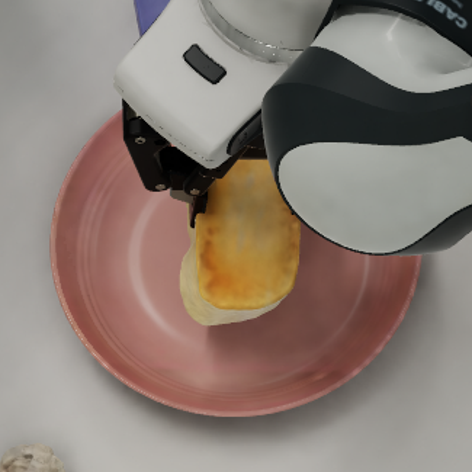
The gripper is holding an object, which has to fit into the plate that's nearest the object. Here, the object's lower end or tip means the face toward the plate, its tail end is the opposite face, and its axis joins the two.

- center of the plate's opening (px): (235, 239)
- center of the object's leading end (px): (235, 226)
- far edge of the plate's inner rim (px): (222, 75)
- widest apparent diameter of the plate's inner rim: 362 px
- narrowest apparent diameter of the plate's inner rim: 333 px
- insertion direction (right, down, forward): [0.03, 0.34, 0.94]
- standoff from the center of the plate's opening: 16 mm
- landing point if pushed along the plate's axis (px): (236, 237)
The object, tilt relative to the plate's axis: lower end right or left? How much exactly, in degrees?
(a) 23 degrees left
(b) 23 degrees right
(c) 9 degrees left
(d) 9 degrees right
c
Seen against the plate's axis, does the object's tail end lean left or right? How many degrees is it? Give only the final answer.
right, 9 degrees
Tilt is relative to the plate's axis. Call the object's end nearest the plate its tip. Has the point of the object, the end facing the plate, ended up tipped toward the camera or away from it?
Away from it
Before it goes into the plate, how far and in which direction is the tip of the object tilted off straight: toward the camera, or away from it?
9° away from the camera
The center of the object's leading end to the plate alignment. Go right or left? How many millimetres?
0 mm
